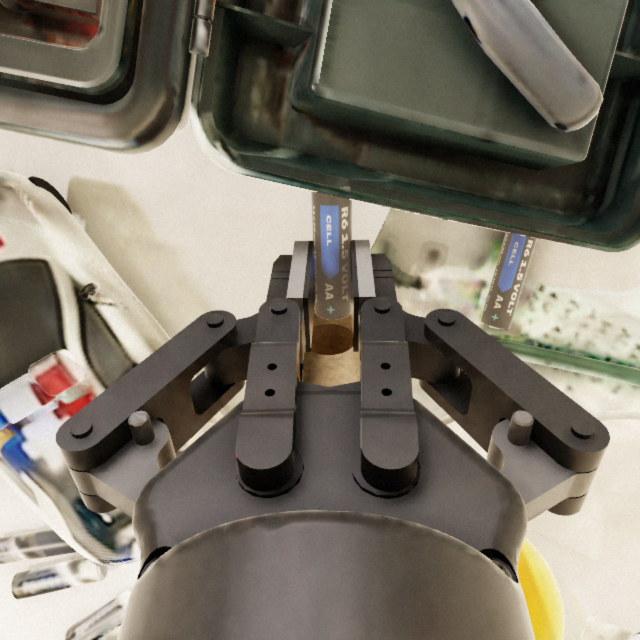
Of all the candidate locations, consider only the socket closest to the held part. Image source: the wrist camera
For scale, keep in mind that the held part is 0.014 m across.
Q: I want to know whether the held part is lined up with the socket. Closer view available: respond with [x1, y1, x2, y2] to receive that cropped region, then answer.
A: [190, 160, 440, 410]
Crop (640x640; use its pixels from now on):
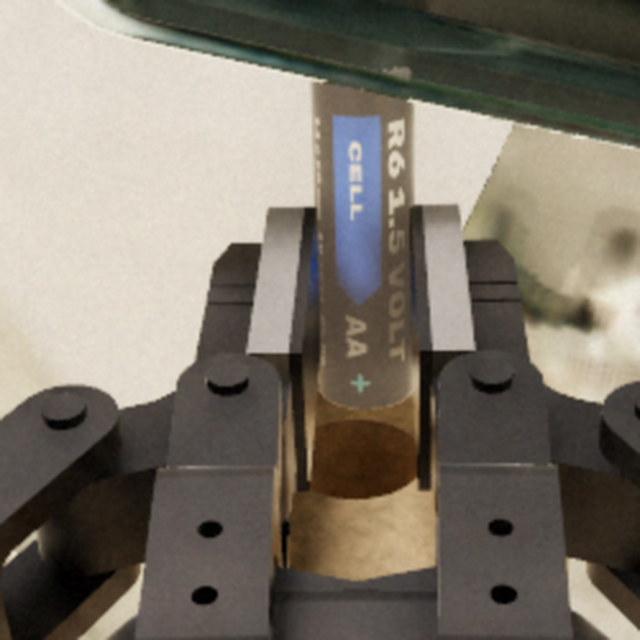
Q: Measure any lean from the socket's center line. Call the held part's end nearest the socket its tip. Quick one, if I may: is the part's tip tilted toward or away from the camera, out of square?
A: Toward
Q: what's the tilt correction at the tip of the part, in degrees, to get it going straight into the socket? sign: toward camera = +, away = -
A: -7°
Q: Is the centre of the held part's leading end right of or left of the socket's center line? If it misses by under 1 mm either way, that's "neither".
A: right
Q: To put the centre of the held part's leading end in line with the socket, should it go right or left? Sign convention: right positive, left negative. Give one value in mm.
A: -1.6
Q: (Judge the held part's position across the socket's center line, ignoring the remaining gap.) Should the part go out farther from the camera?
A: No
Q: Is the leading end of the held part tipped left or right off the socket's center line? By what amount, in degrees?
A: right, 1°
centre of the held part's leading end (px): [366, 395]
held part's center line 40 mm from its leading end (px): [363, 131]
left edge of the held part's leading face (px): [319, 396]
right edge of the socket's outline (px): [424, 457]
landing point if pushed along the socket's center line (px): [366, 426]
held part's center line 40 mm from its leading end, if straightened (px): [366, 144]
